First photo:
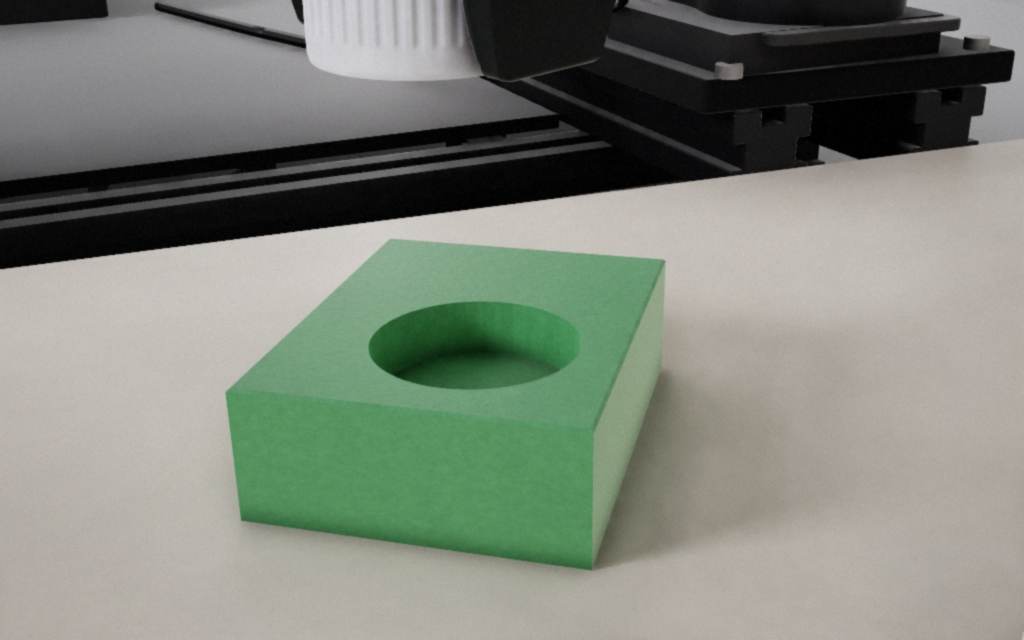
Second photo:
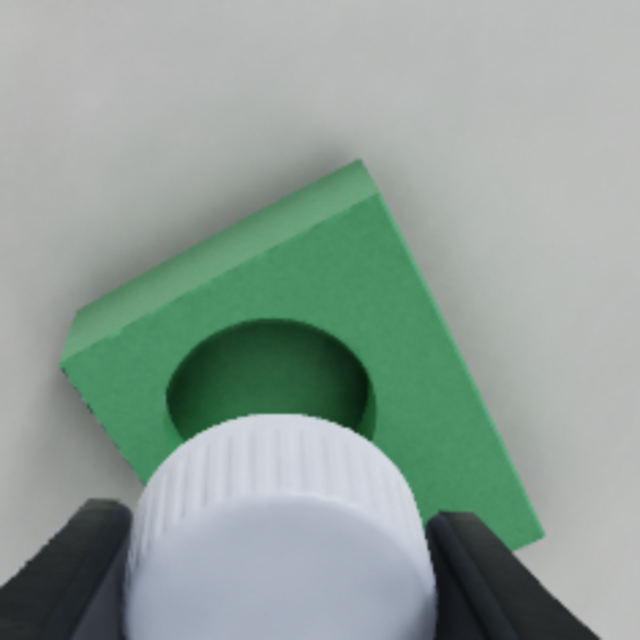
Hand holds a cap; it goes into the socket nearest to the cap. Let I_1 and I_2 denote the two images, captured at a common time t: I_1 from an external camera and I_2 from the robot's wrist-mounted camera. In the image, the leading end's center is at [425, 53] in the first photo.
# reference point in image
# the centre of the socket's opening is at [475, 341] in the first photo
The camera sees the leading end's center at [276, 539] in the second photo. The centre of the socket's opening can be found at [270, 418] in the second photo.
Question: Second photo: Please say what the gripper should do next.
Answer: Shift the cap 0.07 cm to the right and 1.04 cm further from the camera. Then guide it straight in.
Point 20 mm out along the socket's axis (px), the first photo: [472, 235]
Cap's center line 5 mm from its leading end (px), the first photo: [424, 20]
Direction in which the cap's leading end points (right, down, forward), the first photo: [0.01, 0.91, 0.42]
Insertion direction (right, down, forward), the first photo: [0.01, 0.92, 0.39]
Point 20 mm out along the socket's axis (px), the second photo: [275, 477]
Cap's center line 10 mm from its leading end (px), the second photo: [278, 587]
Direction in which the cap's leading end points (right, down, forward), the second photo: [-0.02, -0.48, 0.88]
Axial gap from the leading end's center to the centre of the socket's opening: 5.24 cm
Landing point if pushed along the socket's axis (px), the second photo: [261, 364]
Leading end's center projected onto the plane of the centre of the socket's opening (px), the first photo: [438, 362]
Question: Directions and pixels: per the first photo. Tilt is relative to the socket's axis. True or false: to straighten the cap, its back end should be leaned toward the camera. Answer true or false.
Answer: false
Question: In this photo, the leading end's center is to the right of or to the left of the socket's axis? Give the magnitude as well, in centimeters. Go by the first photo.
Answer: Left, 0.65 cm
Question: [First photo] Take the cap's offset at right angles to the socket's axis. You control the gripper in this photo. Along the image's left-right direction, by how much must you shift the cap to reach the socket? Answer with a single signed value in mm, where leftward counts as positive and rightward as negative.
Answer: -6.5 mm
